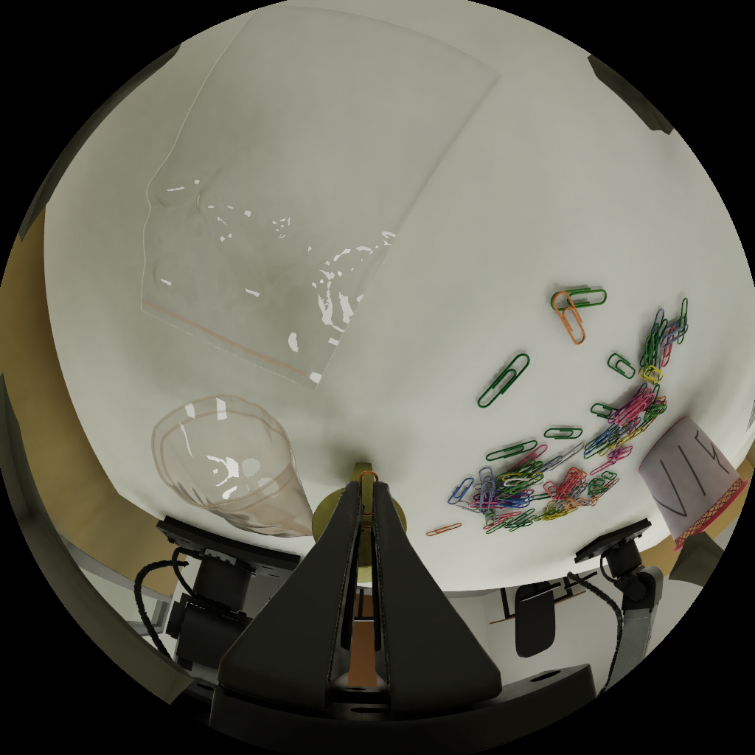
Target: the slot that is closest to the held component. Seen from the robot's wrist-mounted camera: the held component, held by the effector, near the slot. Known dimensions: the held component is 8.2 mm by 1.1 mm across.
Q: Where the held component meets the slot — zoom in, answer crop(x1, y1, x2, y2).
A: crop(310, 460, 420, 570)
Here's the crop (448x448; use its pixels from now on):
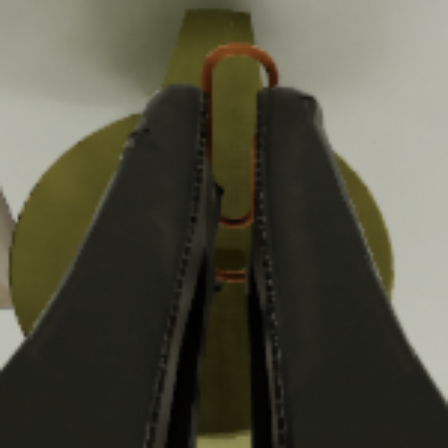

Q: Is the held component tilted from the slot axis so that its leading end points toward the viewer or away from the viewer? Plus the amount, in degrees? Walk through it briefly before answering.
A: If it were straight, the held component would be seen about 24° from end-on
It's seen about 42° from end-on
Its tail end leans 42 - 24 = 18° away from the viewer, so its leading end points toward the viewer
So: Toward, 18°

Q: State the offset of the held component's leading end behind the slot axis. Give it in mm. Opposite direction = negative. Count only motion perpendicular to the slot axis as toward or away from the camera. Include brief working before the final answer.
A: Leading end at (229, 279), slot at (200, 258)
Gap along the axis ≈ 5.3 mm
Pushed straight in, it lands at (229, 298)
Its miss has a component of 40.7 px toward the viewer
Scale that way ≈ 8.05 px/mm
Offset = 40.7 / 8.05 = 5.1 mm
So: -5.1

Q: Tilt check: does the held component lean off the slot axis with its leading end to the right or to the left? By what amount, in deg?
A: Left, 1°

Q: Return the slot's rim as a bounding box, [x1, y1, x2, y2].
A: [155, 245, 245, 270]

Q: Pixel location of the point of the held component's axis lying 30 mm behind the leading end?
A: (234, 56)

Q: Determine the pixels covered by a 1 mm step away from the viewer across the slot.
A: 7.9

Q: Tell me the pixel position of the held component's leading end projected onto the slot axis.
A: (199, 238)
